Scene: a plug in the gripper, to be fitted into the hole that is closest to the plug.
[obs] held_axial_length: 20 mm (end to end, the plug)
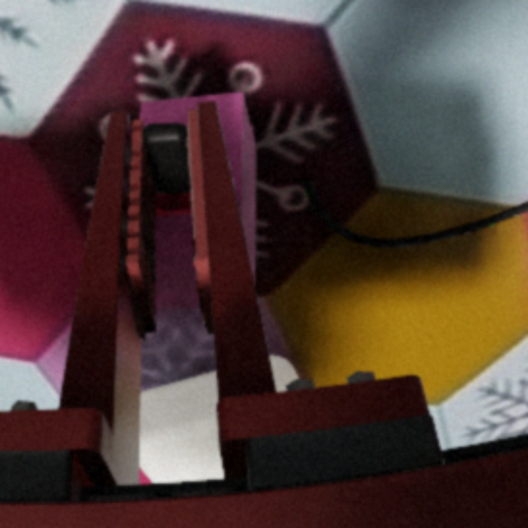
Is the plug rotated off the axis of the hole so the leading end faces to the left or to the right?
Left

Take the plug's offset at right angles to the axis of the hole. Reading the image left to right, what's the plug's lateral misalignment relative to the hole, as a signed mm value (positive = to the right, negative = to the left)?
-2 mm

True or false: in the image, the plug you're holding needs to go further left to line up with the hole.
False
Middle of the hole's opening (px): (185, 190)
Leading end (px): (175, 187)
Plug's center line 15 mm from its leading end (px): (166, 142)
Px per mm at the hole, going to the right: 4.3
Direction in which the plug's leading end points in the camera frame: [0.12, 0.63, 0.77]
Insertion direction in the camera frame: [0.22, 0.56, 0.80]
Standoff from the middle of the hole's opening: 2 mm
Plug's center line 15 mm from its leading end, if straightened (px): (159, 147)
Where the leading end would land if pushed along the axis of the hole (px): (177, 193)
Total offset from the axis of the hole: 2 mm
